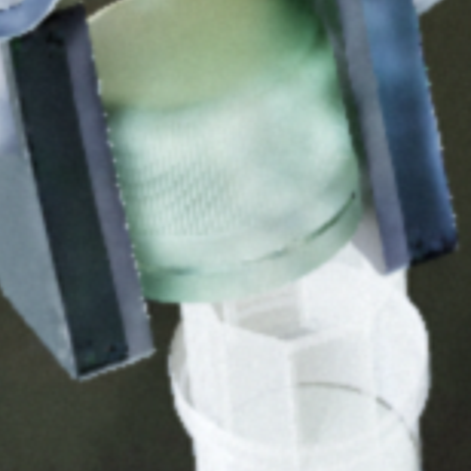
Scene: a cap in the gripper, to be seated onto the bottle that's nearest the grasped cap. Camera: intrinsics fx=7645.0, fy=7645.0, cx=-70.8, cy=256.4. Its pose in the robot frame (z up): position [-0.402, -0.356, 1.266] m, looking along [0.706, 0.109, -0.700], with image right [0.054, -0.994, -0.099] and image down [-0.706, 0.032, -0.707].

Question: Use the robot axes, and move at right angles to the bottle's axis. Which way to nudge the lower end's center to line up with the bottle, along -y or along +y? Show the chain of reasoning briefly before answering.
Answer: Move right ≈ 5.3 mm, along [0.09, -1.00, 0.00]
Move to the far side ≈ 3.4 mm, along [1.00, 0.09, 0.00]
y: 5.3 × -1.0 + 3.4 × 0.09 = -5.0 mm
Answer: -y
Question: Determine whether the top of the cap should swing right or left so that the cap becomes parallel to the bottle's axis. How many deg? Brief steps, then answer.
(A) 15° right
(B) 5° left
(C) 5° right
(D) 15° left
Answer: Lower end at [228, 229]
20 mm back along its center line: [188, 43]
If it were straight, that would be at [212, 70]
The difference has a component of 21.0 px left
At about 11.17 px/mm, that's 21.0 / 11.17 = 1.9 mm
Its top leans asin(1.9 / 20) = 5° that way, so its lower end points right
Answer: C
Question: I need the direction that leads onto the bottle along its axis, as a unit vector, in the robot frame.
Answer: [0.00, 0.00, -1.00]
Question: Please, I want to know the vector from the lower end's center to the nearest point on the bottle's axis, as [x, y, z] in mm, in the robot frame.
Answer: [3.9, -5.0, 0.0]
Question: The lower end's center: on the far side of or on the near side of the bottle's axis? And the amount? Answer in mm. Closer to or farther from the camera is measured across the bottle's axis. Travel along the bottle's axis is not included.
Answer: near side, 3.4 mm
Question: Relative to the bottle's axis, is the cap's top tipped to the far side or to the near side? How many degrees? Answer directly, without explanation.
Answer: far side, 13°
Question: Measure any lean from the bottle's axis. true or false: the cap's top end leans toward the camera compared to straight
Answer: false
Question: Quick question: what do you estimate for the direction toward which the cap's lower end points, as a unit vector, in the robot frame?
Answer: [-0.22, -0.11, -0.97]
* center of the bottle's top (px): [291, 272]
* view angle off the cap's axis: 59°
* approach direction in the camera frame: [0.10, 0.71, 0.70]
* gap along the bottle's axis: 9.7 mm
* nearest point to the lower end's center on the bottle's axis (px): [284, 197]
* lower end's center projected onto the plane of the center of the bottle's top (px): [236, 304]
